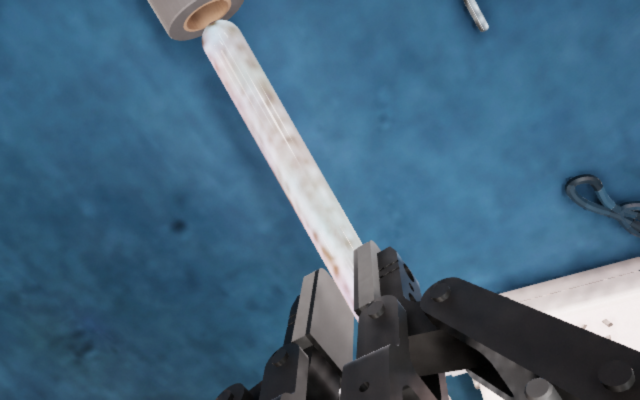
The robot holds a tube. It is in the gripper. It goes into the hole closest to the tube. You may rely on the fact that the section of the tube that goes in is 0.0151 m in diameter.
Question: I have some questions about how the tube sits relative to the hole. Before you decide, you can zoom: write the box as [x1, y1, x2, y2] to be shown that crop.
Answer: [150, 0, 350, 200]
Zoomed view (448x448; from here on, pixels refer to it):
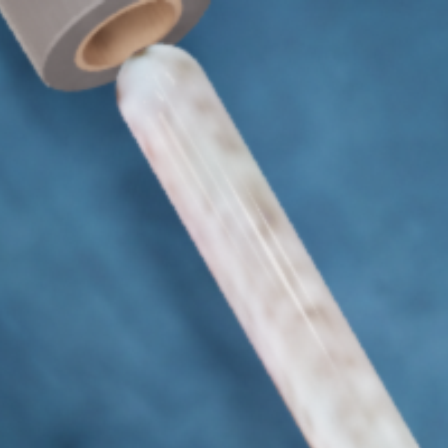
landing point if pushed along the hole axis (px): (132, 40)
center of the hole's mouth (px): (129, 34)
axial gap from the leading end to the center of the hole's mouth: 2.6 mm
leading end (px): (140, 53)
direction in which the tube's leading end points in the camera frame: [-0.49, -0.87, 0.06]
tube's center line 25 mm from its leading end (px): (214, 183)
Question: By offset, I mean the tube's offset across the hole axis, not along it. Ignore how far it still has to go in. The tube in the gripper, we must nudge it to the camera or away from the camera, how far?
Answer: To the camera, 2.8 mm.
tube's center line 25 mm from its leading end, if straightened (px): (219, 184)
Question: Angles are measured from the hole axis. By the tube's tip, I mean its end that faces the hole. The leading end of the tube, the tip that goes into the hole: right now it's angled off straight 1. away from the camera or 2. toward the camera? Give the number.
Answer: 1
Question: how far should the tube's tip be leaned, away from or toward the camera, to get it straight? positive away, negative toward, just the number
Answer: -4.3°
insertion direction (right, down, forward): [-0.52, -0.86, -0.02]
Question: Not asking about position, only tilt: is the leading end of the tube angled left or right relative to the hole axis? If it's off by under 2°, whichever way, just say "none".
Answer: none
